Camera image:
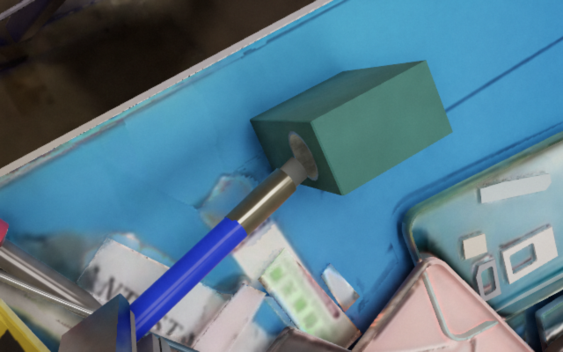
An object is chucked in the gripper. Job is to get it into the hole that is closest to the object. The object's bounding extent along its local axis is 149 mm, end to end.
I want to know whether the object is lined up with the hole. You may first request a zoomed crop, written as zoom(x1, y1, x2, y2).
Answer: zoom(170, 100, 350, 280)
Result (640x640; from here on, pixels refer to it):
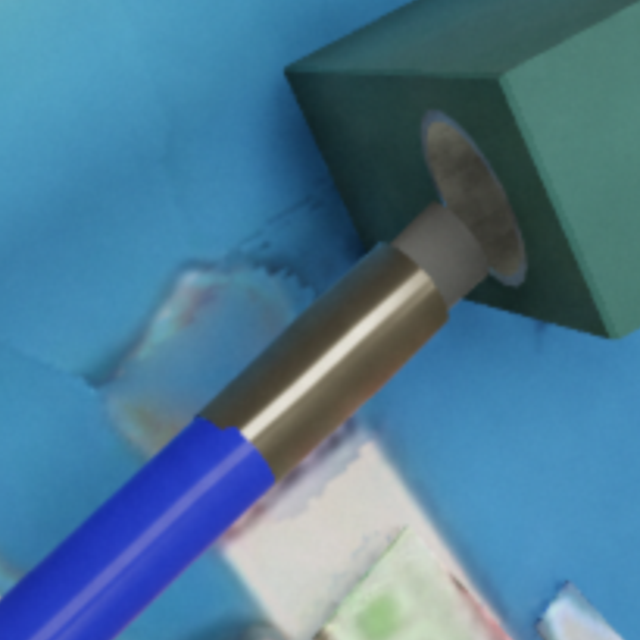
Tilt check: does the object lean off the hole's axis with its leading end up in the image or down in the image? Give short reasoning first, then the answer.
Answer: Leading end at x=459, y=238
30 mm back along its center line: x=213, y=472
If it were straight, that would be at x=160, y=405
The difference has a component of 83.0 px down in the image
At about 12.1 px/mm, that's 83.0 / 12.1 = 6.9 mm
Its rear end leans asin(6.9 / 30) = 13° that way, so its leading end points up in the image
=> up
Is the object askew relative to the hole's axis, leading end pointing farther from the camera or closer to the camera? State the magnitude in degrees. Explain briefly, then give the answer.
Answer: If it were straight, the object would be seen about 72° from end-on
It's seen about 69° from end-on
Its rear end leans 72 - 69 = 3° closer to the camera, so its leading end points farther from the camera
=> 3° farther
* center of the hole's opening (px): x=472, y=199
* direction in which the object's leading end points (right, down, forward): [0.69, -0.64, 0.33]
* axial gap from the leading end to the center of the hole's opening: 3.0 mm
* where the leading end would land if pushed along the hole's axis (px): x=487, y=223
